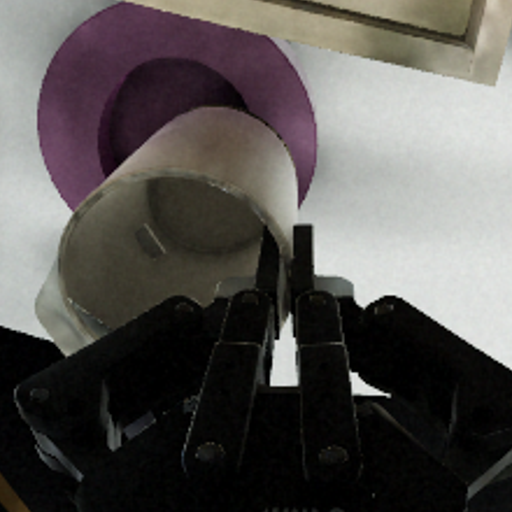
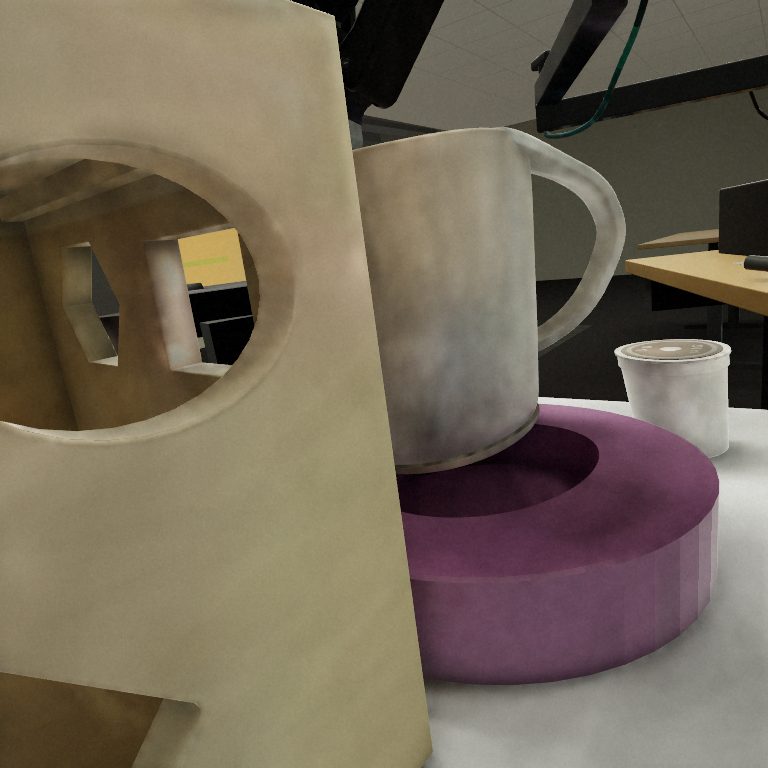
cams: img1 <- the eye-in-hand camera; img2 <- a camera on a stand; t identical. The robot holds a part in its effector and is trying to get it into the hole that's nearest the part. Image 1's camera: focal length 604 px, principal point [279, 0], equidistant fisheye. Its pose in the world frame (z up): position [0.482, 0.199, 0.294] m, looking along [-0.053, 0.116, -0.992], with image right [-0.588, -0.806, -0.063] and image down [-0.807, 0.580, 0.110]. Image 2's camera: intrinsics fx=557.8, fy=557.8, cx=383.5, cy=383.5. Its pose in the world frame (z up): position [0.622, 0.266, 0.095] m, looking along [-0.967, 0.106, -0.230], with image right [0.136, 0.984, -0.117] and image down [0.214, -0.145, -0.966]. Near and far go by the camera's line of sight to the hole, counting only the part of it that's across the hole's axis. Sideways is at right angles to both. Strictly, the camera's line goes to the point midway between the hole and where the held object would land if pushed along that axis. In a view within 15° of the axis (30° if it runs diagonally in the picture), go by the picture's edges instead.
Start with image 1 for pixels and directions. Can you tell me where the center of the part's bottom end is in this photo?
[214, 185]
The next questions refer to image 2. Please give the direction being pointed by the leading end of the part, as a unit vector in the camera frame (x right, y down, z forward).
[0.16, 0.94, 0.31]
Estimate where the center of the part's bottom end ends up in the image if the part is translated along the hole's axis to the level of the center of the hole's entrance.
[442, 438]
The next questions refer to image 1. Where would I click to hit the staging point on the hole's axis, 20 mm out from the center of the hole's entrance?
[159, 156]
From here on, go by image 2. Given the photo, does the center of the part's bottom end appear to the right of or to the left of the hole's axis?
Left
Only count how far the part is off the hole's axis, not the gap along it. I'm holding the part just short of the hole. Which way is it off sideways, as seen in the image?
Left.
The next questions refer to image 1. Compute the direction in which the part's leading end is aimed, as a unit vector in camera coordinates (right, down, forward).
[0.06, -0.01, 1.00]
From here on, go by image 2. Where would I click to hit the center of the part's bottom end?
[441, 425]
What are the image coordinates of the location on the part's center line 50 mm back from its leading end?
[423, 302]
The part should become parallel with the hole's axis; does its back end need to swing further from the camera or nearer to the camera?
Further
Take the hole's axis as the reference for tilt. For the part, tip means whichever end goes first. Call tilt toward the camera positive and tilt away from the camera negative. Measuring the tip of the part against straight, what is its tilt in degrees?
-5°
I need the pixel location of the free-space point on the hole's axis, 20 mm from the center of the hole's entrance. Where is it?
[475, 406]
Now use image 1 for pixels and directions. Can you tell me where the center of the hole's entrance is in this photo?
[169, 141]
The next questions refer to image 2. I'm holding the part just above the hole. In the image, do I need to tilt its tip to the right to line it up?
No
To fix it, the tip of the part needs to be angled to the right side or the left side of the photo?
It needs to be angled to the left side.
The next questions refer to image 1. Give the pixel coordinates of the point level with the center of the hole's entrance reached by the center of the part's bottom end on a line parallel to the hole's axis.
[216, 181]
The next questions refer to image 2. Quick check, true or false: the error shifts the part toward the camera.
False
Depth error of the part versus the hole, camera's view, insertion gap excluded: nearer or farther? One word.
farther
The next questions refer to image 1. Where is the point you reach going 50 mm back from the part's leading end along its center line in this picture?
[194, 223]
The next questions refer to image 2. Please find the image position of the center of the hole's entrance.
[480, 461]
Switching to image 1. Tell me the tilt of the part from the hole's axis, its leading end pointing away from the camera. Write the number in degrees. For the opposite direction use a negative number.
+5
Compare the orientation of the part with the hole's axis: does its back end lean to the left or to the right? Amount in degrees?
Left, 3 deg
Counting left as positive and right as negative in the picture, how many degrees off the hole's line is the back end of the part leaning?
3°
